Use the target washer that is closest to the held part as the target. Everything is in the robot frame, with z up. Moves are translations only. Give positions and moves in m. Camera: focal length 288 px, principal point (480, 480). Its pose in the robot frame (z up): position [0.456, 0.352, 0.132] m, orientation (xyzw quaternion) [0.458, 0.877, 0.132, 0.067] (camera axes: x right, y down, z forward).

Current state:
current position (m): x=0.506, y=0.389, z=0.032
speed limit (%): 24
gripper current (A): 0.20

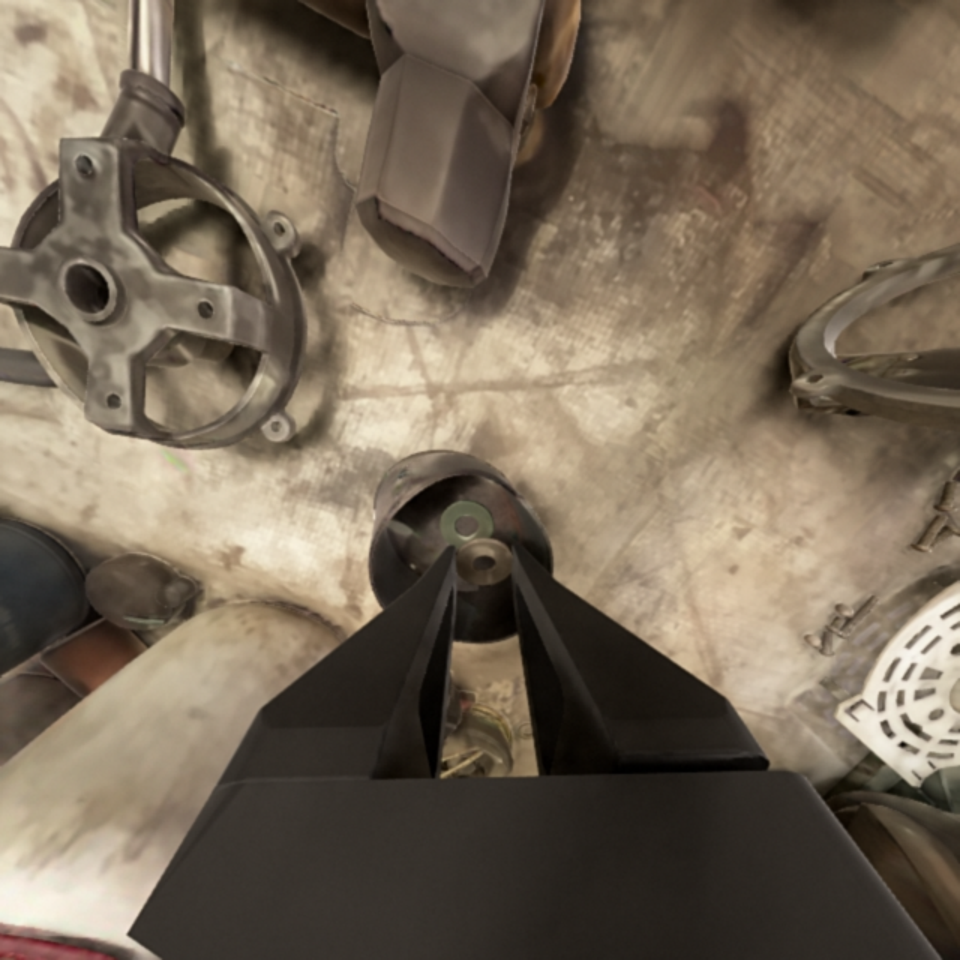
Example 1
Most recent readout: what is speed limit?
24%
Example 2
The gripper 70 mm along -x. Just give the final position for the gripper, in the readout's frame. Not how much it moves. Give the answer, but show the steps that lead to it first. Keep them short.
Now at x=0.506, y=0.389, z=0.032
Move by x=-0.070, y=0.000, z=0.000
x: 0.506 - 0.070 = 0.436
y: 0.389 + 0.000 = 0.389
z: 0.032 + 0.000 = 0.032
So: x=0.436, y=0.389, z=0.032
